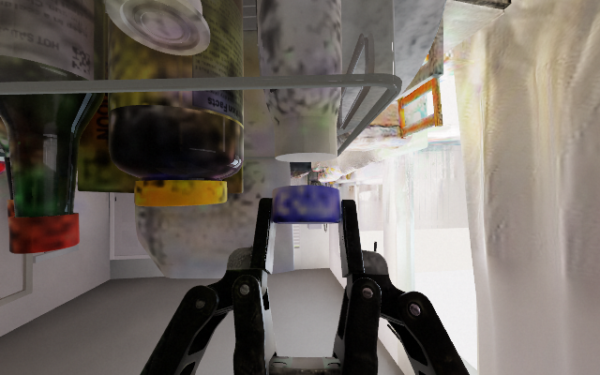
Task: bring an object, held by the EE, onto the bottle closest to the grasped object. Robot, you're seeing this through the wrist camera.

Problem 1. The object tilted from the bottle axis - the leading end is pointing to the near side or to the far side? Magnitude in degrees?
10° to the far side

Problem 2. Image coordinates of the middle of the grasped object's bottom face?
[306, 191]

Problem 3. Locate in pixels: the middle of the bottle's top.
[305, 158]

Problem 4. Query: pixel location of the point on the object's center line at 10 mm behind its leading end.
[306, 209]

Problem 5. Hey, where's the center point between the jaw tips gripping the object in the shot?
[306, 202]

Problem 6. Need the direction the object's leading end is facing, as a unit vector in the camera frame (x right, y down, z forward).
[0.00, -0.98, 0.19]

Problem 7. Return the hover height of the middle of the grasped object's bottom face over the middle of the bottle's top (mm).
18.7

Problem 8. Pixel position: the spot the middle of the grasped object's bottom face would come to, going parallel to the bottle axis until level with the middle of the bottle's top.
[305, 158]
